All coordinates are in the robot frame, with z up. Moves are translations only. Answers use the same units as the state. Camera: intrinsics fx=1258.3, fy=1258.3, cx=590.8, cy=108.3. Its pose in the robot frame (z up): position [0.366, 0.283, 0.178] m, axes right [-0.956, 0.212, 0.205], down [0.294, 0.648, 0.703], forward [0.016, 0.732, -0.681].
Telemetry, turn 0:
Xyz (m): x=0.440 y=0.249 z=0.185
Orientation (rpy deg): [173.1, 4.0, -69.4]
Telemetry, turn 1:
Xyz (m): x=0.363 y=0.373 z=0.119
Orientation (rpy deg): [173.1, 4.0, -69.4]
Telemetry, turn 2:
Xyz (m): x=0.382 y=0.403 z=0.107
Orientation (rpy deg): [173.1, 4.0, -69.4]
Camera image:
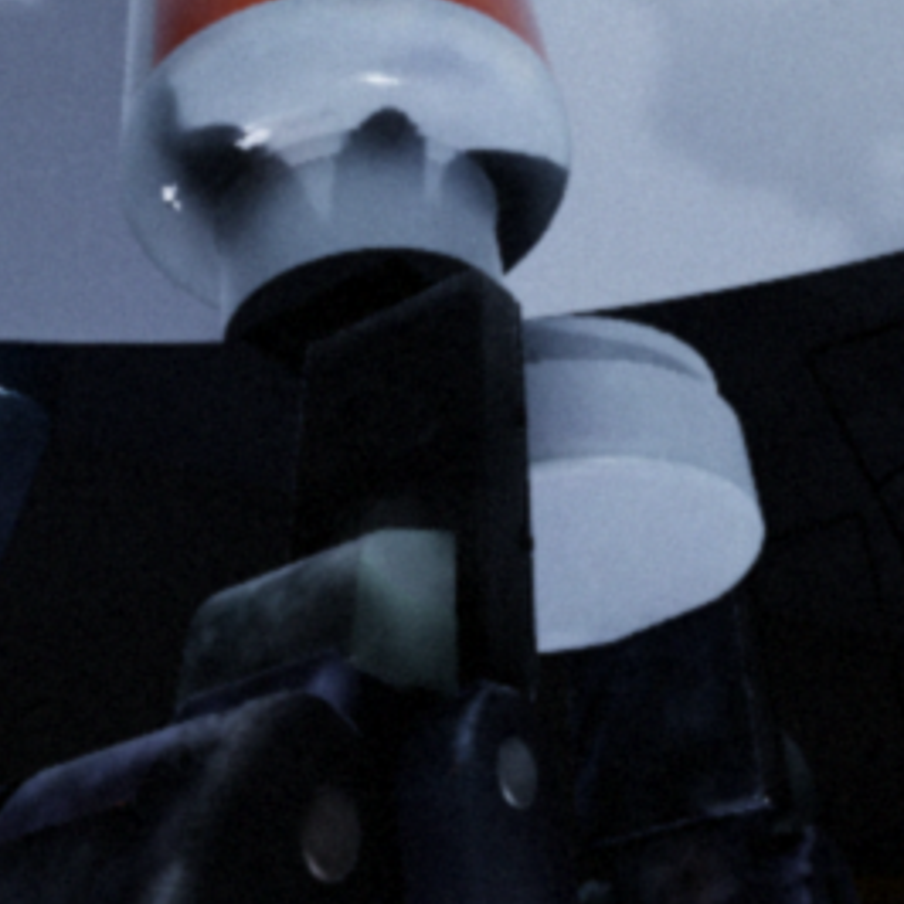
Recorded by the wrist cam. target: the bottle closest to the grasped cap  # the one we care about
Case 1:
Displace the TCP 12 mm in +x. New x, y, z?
x=0.394 y=0.403 z=0.107
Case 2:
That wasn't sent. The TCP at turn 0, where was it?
x=0.440 y=0.249 z=0.185
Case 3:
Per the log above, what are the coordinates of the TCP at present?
x=0.382 y=0.403 z=0.107
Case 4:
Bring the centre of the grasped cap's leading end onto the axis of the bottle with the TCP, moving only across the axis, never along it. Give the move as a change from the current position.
x=0.017 y=-0.003 z=0.000
